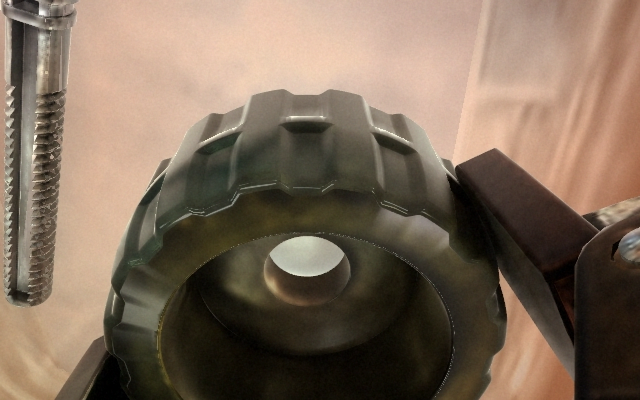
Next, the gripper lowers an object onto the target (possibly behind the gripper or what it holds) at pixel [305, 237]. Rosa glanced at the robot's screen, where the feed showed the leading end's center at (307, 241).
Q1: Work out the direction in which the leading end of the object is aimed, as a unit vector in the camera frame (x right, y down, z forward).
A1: [-0.02, -0.49, 0.87]
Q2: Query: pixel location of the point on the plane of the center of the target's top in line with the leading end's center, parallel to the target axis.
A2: (307, 235)
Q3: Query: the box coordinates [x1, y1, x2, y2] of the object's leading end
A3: [144, 86, 467, 358]
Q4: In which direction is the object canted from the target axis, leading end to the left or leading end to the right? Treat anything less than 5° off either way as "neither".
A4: neither
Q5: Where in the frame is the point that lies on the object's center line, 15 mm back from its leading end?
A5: (306, 291)
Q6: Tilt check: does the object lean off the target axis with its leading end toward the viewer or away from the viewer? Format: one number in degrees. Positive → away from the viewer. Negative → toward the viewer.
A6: +1
